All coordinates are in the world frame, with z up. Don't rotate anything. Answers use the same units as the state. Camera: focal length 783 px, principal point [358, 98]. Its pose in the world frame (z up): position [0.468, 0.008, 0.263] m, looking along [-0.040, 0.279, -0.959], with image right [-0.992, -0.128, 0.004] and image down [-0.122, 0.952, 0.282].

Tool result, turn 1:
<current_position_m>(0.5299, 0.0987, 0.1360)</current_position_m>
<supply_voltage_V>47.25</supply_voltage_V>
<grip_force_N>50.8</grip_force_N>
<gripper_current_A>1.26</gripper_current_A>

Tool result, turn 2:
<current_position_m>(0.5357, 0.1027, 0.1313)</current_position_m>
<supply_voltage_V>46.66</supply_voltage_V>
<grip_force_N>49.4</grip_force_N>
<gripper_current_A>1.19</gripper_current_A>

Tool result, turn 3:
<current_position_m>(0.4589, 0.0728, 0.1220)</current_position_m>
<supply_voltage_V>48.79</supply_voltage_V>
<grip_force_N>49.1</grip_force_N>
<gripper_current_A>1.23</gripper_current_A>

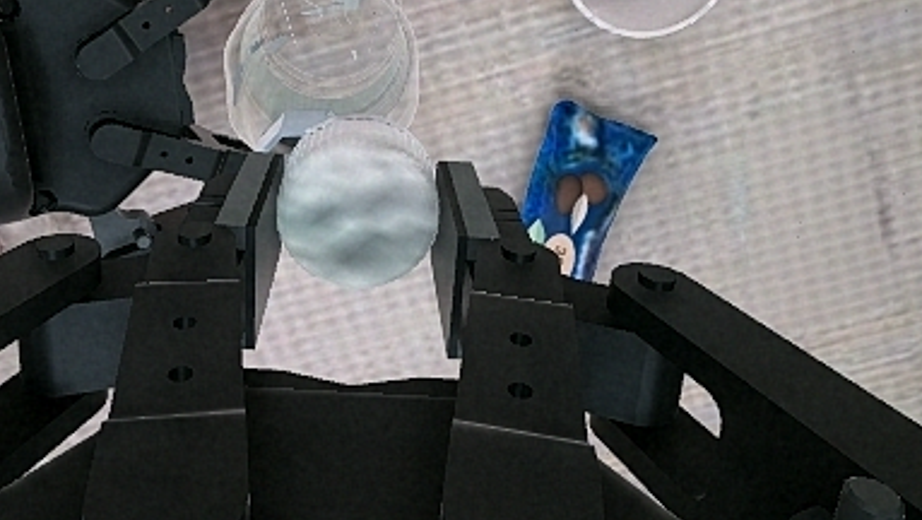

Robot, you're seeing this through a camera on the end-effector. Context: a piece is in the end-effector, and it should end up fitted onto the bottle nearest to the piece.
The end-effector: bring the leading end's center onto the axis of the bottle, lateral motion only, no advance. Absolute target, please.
(0.4699, 0.0761, 0.1220)

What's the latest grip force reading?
49.1 N
